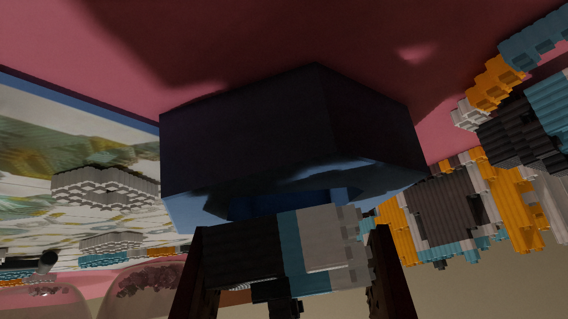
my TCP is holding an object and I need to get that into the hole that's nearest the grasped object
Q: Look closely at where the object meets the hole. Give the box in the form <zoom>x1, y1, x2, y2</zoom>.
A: <zoom>100, 19, 400, 319</zoom>
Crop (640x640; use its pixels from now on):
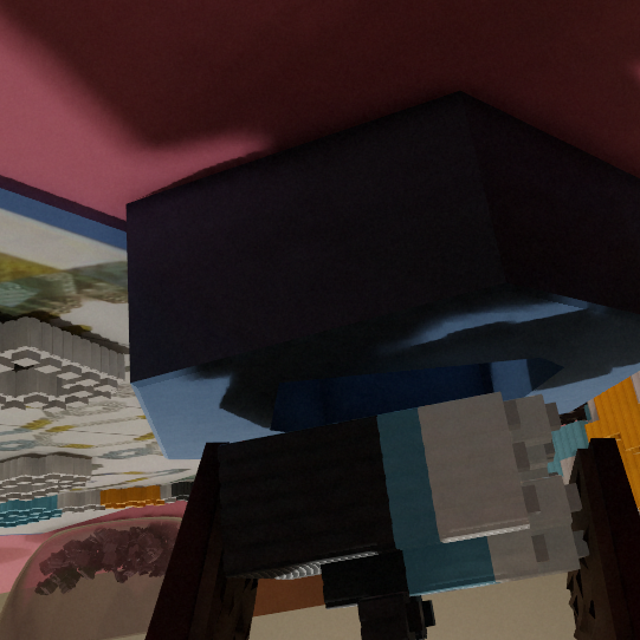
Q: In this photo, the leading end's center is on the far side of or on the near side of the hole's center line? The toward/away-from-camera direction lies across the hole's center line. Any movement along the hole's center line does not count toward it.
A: near side
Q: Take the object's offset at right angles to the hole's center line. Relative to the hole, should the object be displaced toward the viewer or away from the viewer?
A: Away from the viewer
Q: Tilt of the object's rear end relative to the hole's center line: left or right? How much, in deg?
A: 1 degree left
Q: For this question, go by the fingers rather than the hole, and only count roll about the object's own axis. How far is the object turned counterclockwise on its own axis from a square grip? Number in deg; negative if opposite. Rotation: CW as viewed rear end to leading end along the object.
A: 7
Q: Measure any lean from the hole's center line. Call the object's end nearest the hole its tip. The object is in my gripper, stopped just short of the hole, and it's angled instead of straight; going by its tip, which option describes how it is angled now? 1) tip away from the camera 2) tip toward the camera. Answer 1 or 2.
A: 1
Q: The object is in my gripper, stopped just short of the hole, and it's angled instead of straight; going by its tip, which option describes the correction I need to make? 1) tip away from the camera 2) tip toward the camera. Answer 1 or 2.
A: 2
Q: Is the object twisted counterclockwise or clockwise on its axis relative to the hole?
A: counterclockwise
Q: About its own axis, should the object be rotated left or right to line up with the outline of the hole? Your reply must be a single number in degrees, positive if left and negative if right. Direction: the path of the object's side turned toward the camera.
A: -21
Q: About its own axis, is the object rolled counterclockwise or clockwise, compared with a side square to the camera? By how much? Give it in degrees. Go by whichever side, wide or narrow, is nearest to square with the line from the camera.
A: 7 degrees counterclockwise
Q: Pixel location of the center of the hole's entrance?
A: (409, 403)
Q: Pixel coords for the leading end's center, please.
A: (405, 439)
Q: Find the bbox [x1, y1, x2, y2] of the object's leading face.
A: [229, 389, 552, 473]
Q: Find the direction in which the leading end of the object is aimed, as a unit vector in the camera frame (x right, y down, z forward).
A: [-0.15, -0.91, 0.39]
